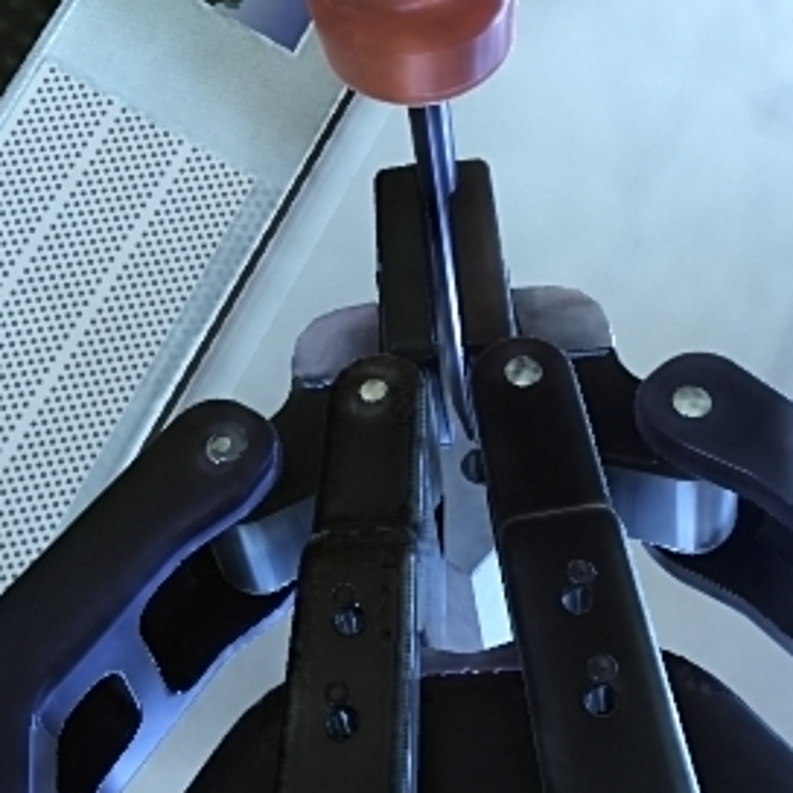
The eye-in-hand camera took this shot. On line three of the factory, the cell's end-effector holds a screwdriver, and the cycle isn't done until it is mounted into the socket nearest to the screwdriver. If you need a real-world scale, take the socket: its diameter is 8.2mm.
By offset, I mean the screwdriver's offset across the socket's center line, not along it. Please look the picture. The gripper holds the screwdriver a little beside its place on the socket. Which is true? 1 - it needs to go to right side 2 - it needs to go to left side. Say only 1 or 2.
1

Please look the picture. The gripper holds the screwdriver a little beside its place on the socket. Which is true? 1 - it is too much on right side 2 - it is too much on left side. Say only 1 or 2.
2

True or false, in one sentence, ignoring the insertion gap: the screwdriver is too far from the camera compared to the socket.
True, it is too far from the camera.

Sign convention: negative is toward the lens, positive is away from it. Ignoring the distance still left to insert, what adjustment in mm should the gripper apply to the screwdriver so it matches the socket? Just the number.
-2.2

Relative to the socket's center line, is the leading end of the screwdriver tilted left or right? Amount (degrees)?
left, 1.2°

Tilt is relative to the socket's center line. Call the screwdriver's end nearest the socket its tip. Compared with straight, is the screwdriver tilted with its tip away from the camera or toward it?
It's tilted with its tip away from the camera.
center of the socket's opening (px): (488, 464)
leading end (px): (472, 436)
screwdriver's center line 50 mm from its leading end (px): (447, 252)
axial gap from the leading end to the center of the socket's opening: 5.1 mm
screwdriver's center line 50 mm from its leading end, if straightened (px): (432, 200)
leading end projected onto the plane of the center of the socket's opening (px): (476, 457)
